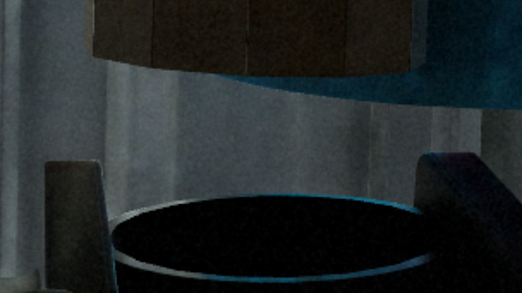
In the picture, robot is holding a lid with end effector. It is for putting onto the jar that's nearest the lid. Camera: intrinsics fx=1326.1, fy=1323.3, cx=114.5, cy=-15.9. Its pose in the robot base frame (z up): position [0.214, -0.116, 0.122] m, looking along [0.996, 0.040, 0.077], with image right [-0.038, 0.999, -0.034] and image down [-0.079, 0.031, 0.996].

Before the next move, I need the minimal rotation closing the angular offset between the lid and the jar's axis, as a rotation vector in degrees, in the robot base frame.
[4, 1, 0]

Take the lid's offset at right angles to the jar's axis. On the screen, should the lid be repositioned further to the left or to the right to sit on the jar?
It should be repositioned further to the left.

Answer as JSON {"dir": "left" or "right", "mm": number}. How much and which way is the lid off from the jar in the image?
{"dir": "right", "mm": 3.3}

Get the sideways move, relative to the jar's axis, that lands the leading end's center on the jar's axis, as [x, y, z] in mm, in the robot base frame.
[-7.9, -4.5, 0.0]

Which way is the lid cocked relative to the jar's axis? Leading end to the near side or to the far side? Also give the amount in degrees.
Far side, 0.8°

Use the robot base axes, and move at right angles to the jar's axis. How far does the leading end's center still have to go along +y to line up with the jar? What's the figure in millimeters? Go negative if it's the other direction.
-4.5

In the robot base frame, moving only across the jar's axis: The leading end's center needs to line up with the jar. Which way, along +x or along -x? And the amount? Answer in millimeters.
-x, 7.9 mm

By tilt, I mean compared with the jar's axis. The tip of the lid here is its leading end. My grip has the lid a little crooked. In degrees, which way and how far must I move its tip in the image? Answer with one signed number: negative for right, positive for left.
-4.2°

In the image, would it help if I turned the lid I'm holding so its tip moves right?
Yes

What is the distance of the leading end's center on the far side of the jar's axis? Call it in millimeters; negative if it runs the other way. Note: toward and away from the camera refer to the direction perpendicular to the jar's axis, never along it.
8.5

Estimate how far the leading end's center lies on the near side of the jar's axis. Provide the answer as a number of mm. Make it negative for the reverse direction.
-8.5
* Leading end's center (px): (273, 231)
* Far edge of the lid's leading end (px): (274, 192)
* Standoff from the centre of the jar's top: 22.1 mm
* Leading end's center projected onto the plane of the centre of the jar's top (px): (281, 48)
